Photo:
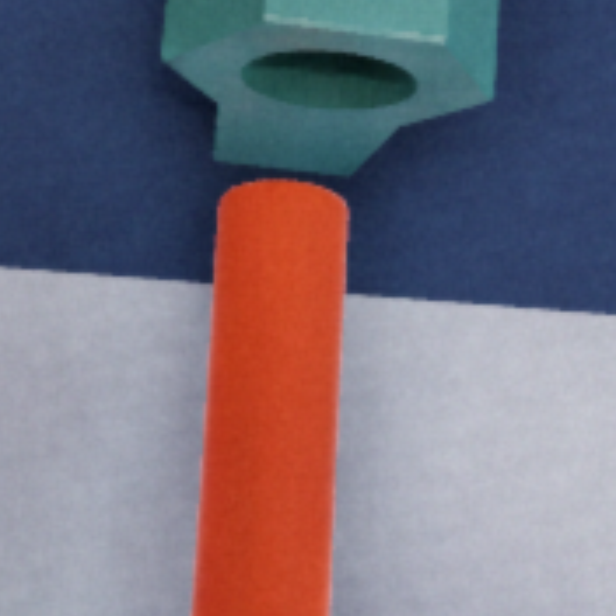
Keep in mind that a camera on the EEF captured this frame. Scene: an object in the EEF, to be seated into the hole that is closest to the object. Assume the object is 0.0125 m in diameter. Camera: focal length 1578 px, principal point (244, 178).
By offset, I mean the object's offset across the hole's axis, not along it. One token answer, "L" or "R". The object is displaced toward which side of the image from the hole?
L
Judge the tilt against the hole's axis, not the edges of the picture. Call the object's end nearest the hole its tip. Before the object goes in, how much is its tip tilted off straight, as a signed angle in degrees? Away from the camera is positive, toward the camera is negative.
+5°
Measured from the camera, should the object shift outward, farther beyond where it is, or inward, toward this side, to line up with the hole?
Inward
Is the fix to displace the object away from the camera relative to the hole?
No
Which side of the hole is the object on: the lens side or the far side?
the far side
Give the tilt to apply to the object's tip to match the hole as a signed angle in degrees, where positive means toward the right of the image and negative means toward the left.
+2°
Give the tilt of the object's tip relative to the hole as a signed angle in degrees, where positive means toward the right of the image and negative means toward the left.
-2°
